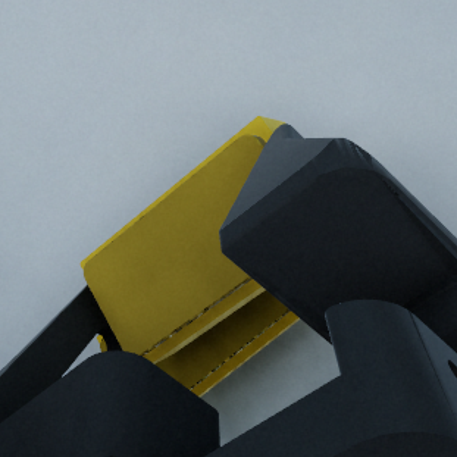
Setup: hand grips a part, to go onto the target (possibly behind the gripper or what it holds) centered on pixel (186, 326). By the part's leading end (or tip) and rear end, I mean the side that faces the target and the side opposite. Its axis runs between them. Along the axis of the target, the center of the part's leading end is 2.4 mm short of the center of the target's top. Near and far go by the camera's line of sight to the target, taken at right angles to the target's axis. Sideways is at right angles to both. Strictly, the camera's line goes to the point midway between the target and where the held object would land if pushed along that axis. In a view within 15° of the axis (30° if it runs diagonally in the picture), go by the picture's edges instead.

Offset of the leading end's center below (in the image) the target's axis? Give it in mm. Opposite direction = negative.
-17.9
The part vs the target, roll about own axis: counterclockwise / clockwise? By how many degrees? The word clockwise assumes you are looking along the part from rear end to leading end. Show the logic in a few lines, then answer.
Across its leading end, its midline runs from [195, 192] to [261, 292]
Matched to the target, that would run from [193, 194] to [264, 290]
So it's rolled about 4° clockwise
Final answer: 4° clockwise
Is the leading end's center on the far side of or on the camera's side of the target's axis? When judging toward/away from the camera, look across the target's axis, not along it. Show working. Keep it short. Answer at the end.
Leading end at [227, 240], target at [186, 326]
Gap along the axis ≈ 2.4 mm
Pushed straight on, it lands at [231, 239]
Its miss has a component of 69.8 px towards the camera
Scale that way ≈ 3.24 px/mm
Offset = 69.8 / 3.24 = 21.5 mm
Final answer: camera's side
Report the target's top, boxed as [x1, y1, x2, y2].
[94, 221, 296, 427]
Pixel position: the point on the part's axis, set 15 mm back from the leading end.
[203, 246]
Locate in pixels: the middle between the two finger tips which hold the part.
[201, 220]
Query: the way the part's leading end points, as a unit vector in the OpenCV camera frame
[0.49, 0.09, 0.87]
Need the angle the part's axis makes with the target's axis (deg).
1
